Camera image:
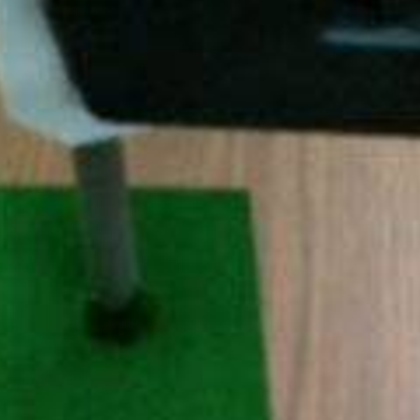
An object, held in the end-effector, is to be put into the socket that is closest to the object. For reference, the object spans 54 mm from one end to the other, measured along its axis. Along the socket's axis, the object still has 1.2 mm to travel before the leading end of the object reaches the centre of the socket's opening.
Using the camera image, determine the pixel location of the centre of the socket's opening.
(113, 311)
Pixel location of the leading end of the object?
(115, 303)
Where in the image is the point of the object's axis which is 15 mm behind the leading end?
(104, 208)
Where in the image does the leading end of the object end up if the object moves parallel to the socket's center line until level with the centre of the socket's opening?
(115, 310)
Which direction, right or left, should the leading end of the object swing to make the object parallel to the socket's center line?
left
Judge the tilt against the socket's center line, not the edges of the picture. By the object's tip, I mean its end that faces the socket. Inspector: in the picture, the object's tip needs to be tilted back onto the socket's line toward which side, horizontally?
Left
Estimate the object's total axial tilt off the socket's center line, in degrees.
3
